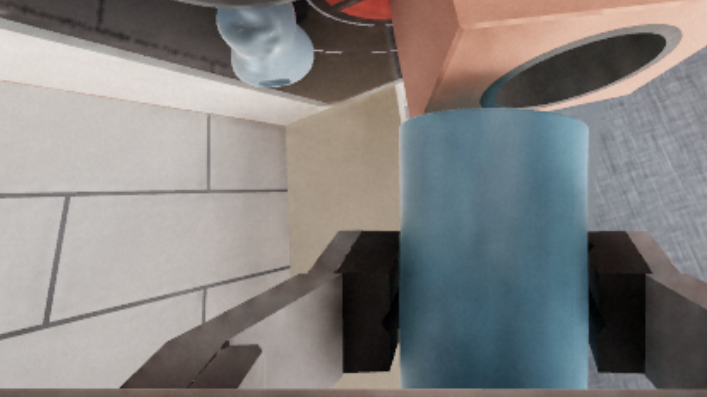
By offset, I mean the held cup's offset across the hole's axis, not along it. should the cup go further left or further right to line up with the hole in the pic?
further right
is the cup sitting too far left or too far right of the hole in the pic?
too far left
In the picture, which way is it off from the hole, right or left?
left
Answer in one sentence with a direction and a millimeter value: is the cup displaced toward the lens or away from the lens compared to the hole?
It is displaced 6.2 mm toward the lens.
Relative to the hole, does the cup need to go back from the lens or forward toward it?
Back from the lens, 6.2 mm.
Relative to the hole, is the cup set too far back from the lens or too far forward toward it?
Too far forward toward the lens, 6.2 mm.
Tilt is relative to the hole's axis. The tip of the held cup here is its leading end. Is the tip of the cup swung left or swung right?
It's swung right.
